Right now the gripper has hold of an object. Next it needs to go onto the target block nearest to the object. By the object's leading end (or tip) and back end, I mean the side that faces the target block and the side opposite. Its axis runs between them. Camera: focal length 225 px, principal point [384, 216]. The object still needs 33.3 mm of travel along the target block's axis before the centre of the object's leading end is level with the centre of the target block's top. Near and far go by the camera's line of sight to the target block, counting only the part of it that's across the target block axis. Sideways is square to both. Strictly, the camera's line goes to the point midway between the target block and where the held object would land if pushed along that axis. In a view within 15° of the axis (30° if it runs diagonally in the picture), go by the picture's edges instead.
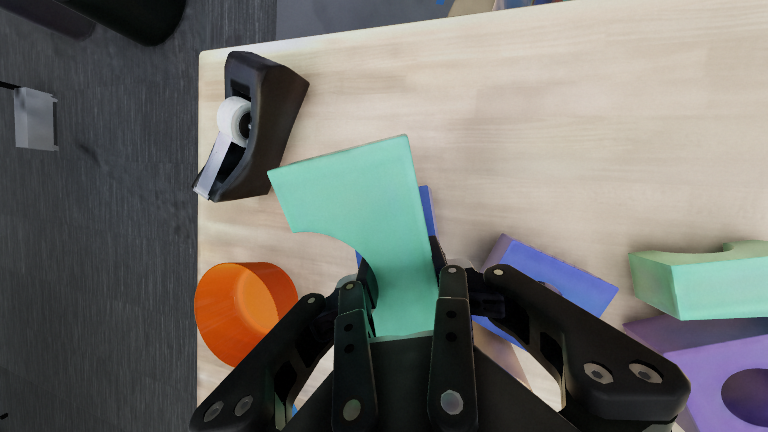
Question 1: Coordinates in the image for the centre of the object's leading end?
[379, 248]
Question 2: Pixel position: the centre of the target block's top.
[391, 233]
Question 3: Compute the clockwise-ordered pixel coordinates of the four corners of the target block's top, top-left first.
[346, 199], [427, 184], [441, 272], [359, 278]
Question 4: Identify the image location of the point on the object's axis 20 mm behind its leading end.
[376, 263]
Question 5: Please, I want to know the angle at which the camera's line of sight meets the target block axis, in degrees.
17
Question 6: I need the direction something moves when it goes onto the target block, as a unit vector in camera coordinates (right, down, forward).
[0.28, -0.06, 0.96]
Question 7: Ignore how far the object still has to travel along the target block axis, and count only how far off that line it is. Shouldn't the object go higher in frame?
Yes
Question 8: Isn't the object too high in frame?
No
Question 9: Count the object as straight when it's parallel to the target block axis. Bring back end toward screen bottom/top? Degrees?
Toward screen top, 21°
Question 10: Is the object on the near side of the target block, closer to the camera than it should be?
No
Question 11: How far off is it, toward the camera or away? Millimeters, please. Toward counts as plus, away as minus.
-4.7 mm
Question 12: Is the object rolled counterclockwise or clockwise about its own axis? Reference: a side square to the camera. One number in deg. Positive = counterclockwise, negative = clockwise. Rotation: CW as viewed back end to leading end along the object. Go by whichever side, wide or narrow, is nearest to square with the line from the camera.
+24
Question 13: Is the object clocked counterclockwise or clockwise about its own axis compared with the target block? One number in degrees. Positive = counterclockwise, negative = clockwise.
+1
